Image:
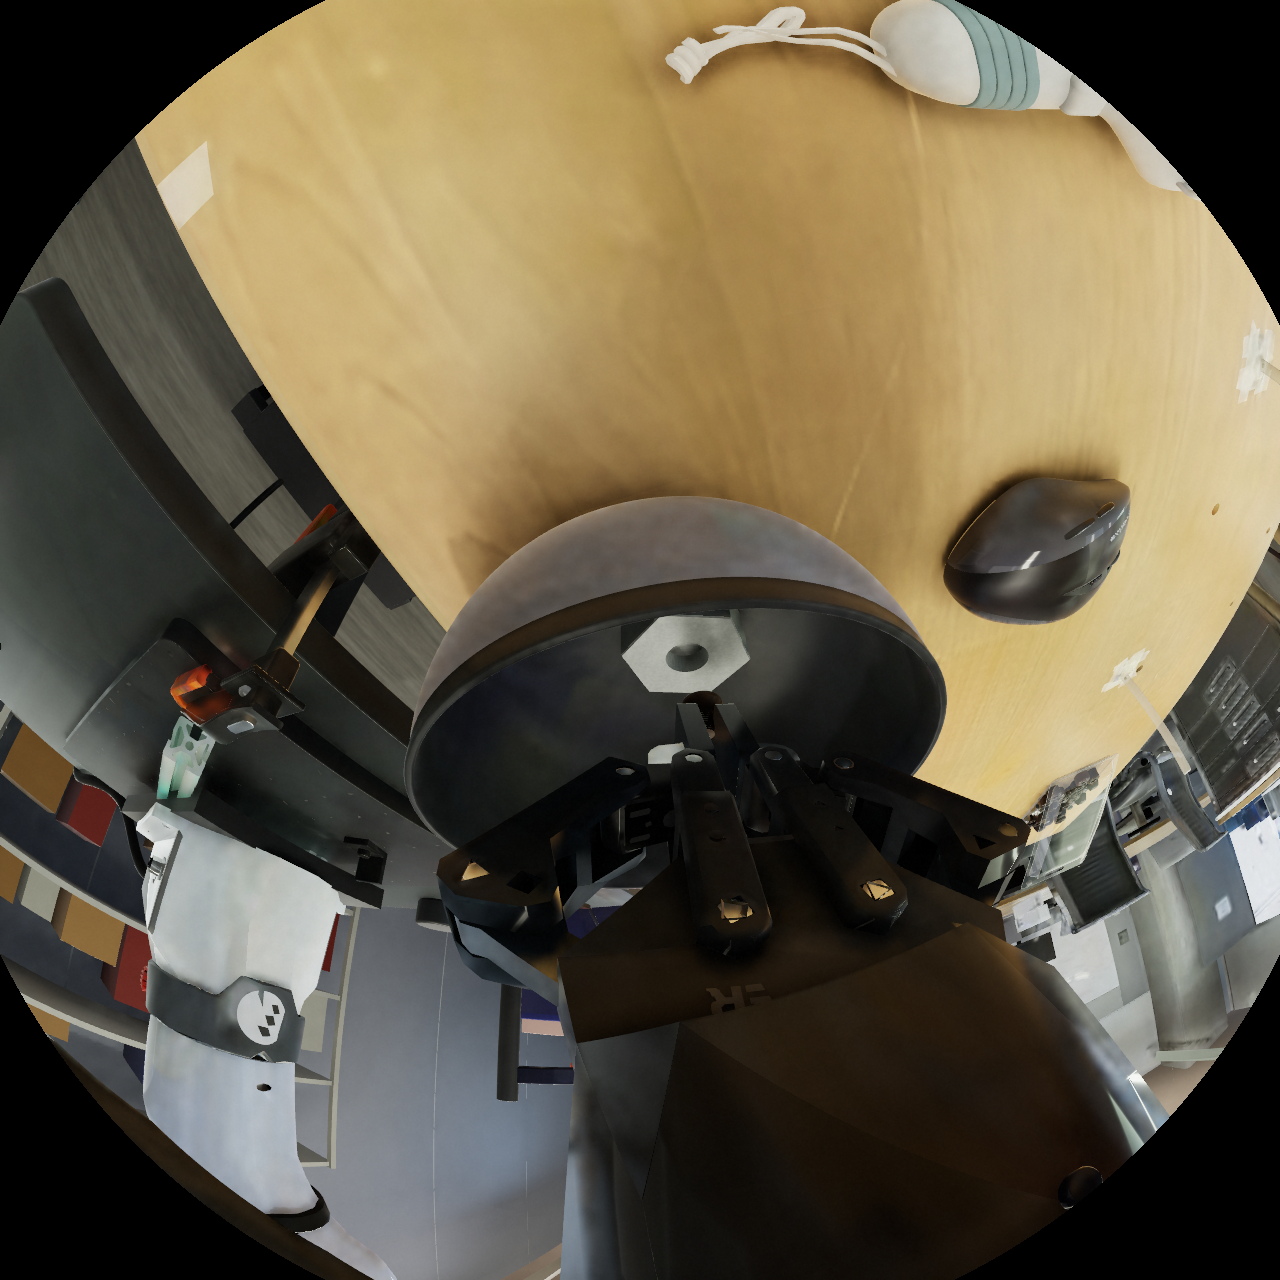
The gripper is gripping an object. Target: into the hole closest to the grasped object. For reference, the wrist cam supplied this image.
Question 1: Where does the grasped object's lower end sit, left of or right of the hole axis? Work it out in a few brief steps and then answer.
Leading end at (701, 703), hole at (687, 658)
Gap along the axis ≈ 15.4 mm
Pushed straight in, it lands at (697, 671)
Its miss has a component of 8.5 px right
Scale that way ≈ 2.66 px/mm
Offset = 8.5 / 2.66 = 3.2 mm
=> Right

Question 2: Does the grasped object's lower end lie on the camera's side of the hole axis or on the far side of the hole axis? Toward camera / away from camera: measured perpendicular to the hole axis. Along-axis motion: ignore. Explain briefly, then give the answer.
Leading end at (701, 703), hole at (687, 658)
Gap along the axis ≈ 15.4 mm
Pushed straight in, it lands at (697, 671)
Its miss has a component of 14.5 px away from the camera
Scale that way ≈ 1.72 px/mm
Offset = 14.5 / 1.72 = 8.4 mm
=> Far side
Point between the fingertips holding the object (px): (704, 730)
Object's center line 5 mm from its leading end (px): (702, 714)
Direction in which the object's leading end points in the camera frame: [-0.02, -0.67, 0.74]
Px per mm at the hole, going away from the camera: 1.8
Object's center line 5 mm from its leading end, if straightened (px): (702, 715)
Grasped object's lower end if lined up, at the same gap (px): (690, 691)
